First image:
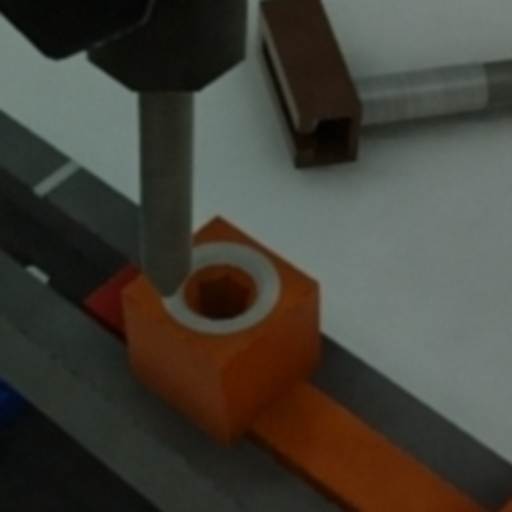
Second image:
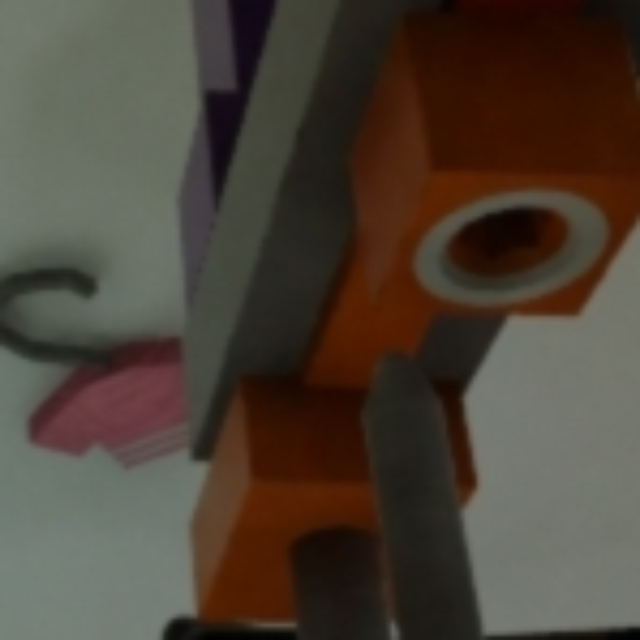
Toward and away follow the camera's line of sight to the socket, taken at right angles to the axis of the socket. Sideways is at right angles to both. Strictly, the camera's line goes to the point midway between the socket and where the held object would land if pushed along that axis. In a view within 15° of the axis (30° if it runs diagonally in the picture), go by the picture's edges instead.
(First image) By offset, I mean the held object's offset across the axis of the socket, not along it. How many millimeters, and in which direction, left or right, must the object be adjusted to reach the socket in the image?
6 mm, right
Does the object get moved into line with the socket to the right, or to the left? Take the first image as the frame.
right
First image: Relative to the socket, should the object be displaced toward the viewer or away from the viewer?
Away from the viewer
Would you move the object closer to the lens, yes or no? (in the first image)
No
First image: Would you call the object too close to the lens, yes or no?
Yes
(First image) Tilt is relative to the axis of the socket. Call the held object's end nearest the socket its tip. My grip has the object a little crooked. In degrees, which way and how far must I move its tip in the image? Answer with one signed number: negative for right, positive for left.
-4°
